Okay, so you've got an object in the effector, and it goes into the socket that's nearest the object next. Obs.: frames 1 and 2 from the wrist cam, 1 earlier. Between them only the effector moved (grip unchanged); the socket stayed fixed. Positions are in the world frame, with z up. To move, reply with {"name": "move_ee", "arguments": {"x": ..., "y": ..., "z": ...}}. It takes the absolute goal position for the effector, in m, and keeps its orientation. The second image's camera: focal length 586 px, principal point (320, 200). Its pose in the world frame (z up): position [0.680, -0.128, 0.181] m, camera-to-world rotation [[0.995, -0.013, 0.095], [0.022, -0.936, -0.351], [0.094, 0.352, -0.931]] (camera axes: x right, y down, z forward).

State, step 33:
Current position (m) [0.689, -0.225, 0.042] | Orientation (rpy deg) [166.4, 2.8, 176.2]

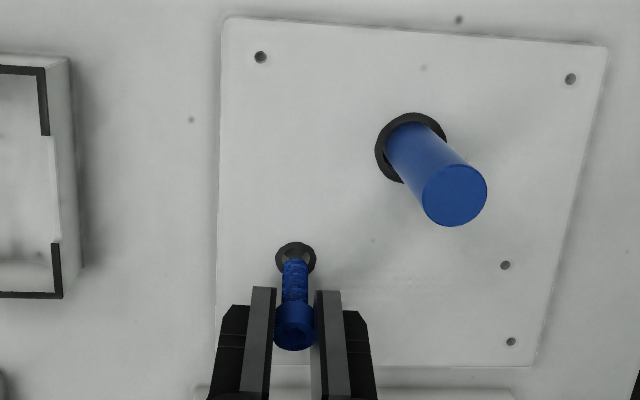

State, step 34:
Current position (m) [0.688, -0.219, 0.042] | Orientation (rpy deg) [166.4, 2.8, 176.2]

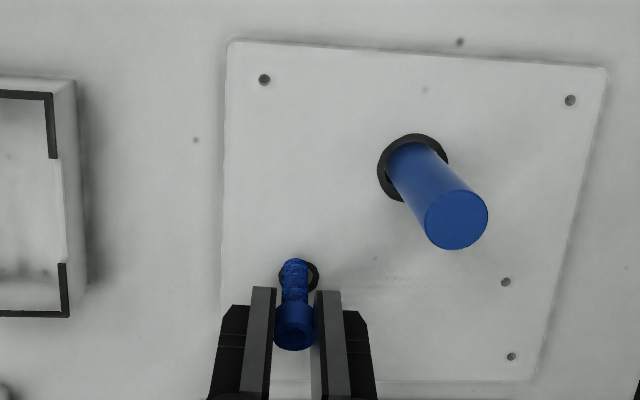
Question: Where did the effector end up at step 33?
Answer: [0.689, -0.225, 0.042]
